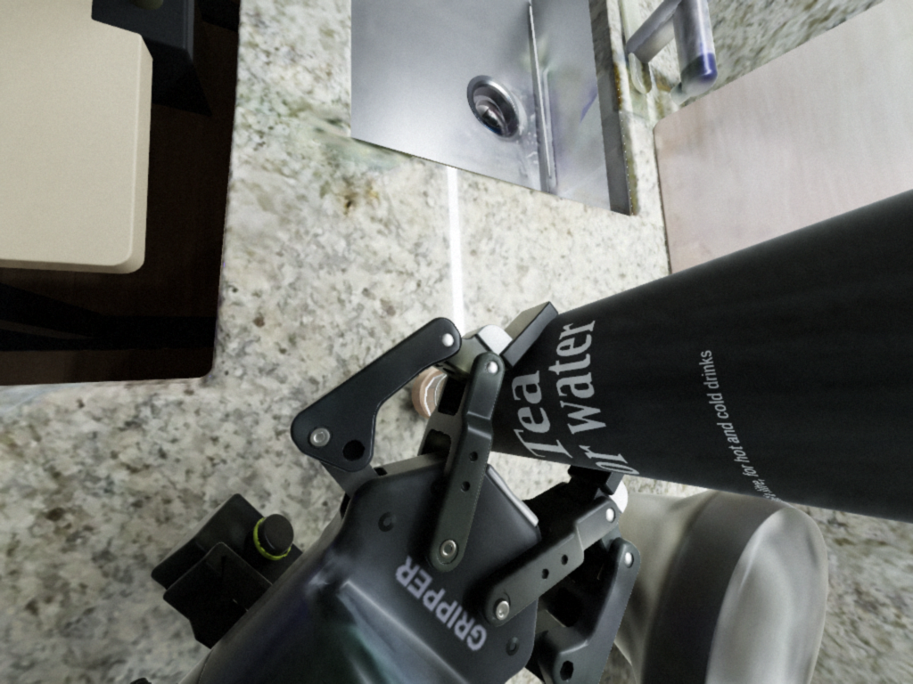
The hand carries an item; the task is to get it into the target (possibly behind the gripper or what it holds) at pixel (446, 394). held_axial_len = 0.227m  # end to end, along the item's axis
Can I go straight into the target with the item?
Not yet. Swing the item's tail end 6 degrees down in the image and 5 degrees closer to the camera, pivoting on its leading end. Shift the item 2.9 mm up in the image and 2.4 mm farther from the camera. Then push it straight in.
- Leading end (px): [447, 398]
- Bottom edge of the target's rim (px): [443, 420]
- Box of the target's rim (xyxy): [422, 369, 468, 420]
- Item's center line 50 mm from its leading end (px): [484, 395]
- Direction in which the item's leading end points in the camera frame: [-0.50, 0.20, 0.84]
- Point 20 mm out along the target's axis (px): [456, 395]
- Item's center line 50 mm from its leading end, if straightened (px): [478, 402]
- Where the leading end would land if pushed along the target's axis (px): [443, 398]
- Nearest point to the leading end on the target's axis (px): [450, 395]
